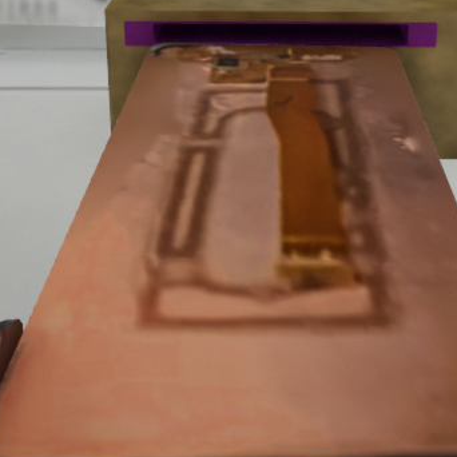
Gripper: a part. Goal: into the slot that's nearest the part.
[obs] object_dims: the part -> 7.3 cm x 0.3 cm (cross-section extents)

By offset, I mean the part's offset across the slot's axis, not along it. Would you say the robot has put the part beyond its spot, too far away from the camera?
Yes

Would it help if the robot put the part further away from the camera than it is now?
No

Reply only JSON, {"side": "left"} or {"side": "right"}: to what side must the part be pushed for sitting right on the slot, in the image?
{"side": "right"}

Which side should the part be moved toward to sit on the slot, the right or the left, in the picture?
right

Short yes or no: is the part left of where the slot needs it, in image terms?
Yes
